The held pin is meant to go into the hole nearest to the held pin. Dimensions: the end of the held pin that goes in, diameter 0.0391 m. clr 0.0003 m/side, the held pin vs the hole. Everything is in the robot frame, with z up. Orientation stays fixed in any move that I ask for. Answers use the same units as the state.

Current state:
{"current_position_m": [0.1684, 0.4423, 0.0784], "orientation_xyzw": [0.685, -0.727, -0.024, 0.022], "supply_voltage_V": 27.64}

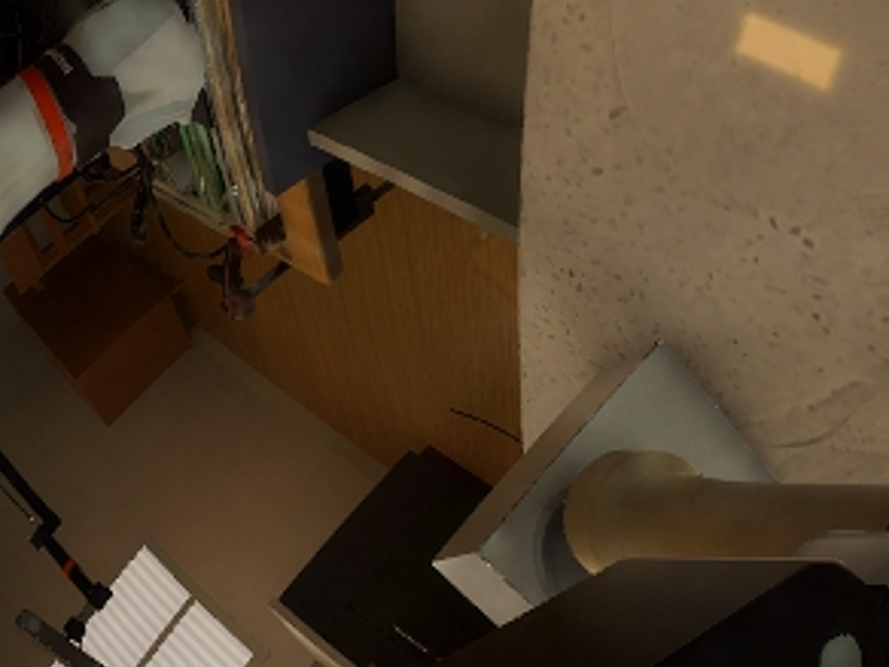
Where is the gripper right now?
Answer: [0.1684, 0.4423, 0.0784]
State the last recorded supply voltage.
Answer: 27.64 V
